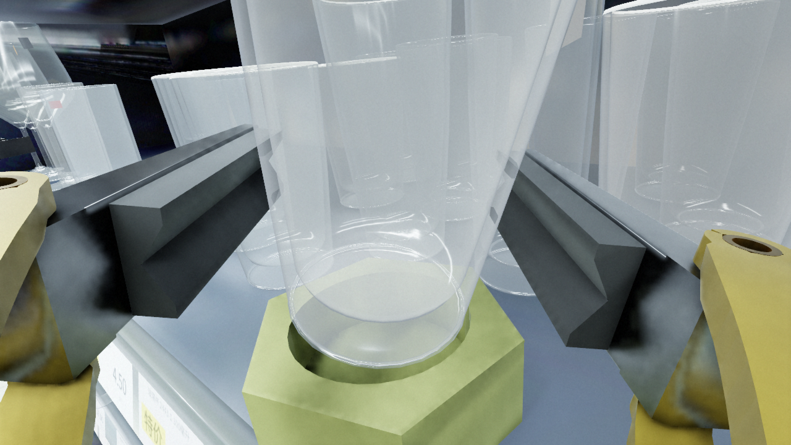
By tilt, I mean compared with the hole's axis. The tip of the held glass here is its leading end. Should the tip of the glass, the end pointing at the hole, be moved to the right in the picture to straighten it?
Yes

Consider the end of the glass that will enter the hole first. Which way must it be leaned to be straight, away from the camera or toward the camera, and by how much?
Toward the camera, 12°

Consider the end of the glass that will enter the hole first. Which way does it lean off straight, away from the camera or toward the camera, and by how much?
Away from the camera, 12°
